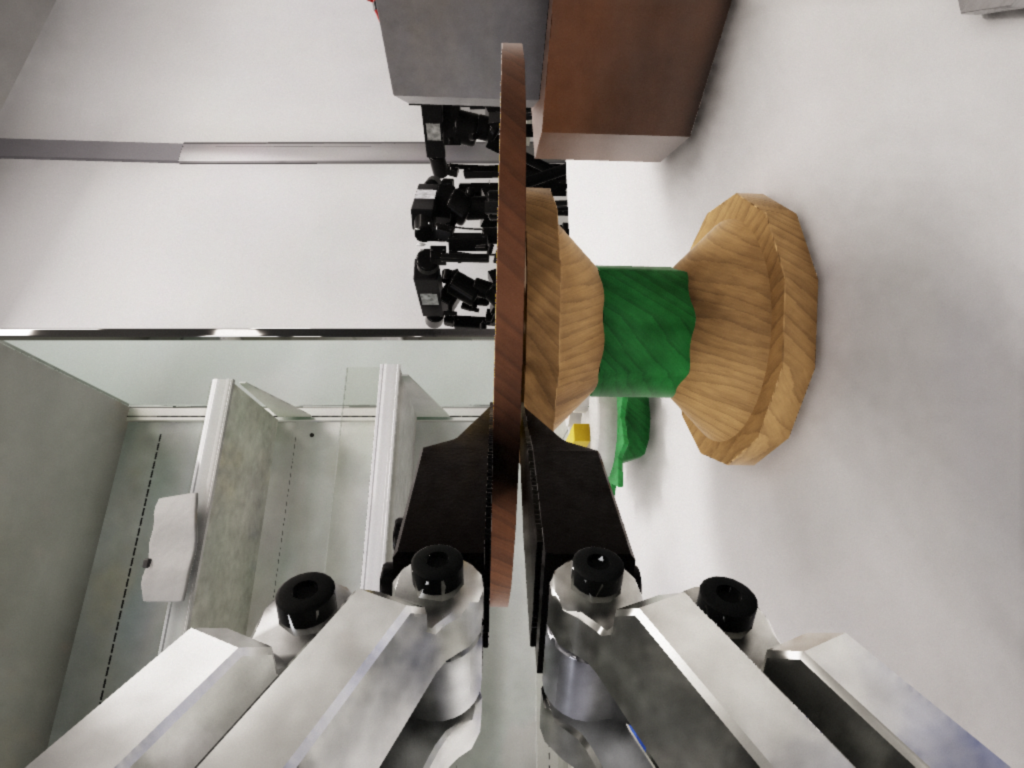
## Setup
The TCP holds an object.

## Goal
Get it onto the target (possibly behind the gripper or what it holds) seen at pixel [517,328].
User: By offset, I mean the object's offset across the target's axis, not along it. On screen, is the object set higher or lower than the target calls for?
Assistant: lower
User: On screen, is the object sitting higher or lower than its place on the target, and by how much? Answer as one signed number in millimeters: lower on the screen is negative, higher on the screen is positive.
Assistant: -3 mm
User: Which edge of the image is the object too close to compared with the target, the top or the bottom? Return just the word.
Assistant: bottom
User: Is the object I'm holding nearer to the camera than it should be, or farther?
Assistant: It's nearer than it should be.
